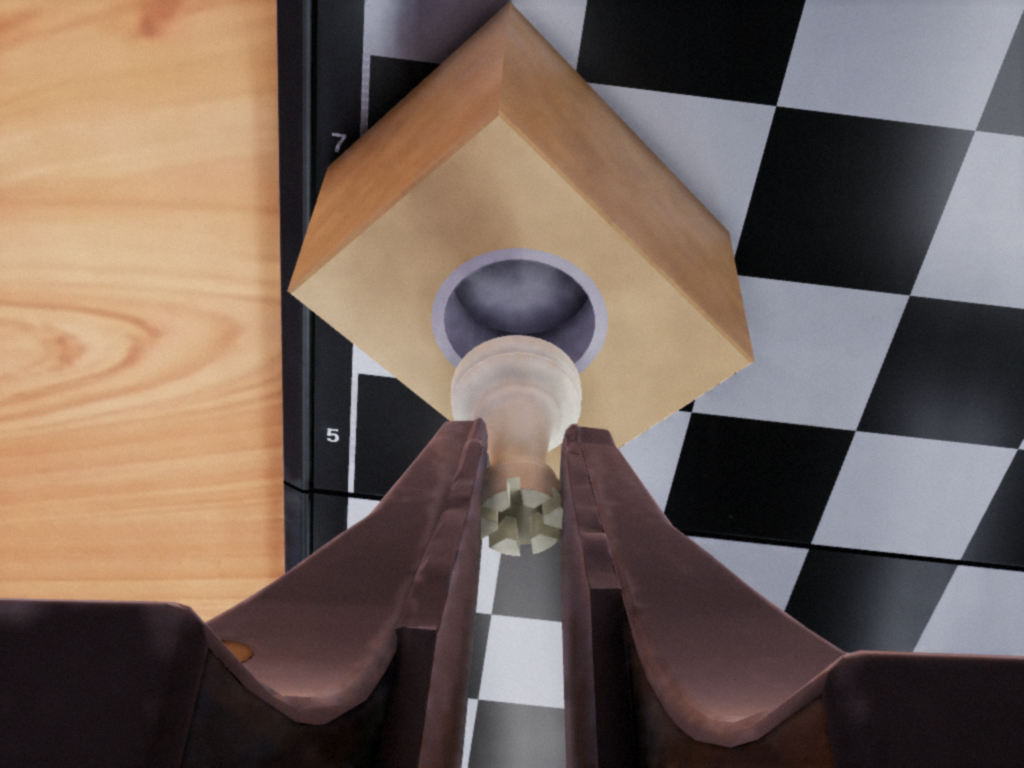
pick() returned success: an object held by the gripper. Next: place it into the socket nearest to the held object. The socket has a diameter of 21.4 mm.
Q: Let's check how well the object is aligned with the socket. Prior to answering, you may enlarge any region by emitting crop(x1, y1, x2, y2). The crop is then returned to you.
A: crop(280, 150, 790, 660)
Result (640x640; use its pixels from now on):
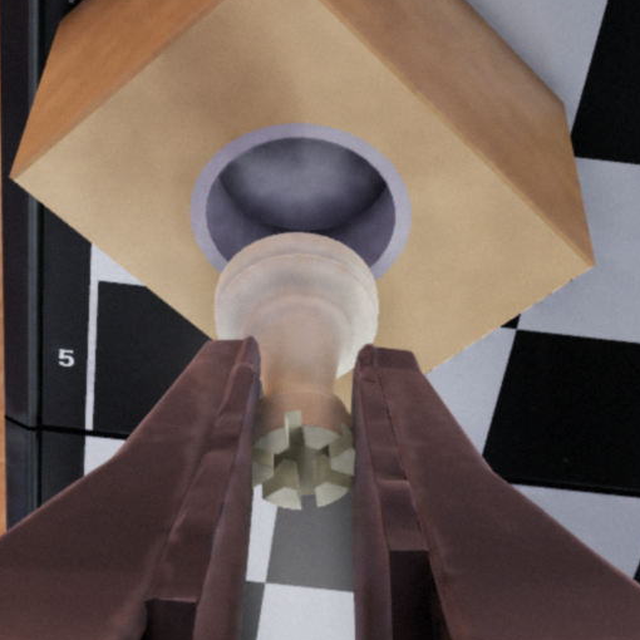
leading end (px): (296, 297)
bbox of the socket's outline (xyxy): [206, 137, 395, 290]
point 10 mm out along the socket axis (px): (297, 271)
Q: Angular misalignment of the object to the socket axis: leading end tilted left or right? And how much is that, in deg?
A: left, 3 degrees
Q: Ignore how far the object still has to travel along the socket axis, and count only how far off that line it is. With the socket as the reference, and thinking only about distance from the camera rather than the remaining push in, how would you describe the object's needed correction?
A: Closer to the camera
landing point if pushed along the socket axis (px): (298, 250)
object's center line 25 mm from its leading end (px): (301, 451)
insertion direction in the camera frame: [0.04, -0.63, 0.78]
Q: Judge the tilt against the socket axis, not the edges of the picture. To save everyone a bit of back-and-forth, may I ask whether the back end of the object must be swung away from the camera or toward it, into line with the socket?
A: Away
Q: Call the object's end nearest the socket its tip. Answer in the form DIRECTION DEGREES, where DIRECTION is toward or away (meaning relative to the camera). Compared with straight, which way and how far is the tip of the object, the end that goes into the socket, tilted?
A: away 3
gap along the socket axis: 8.6 mm
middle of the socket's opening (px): (300, 217)
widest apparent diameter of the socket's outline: 189 px
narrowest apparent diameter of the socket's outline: 153 px
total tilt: 4 degrees
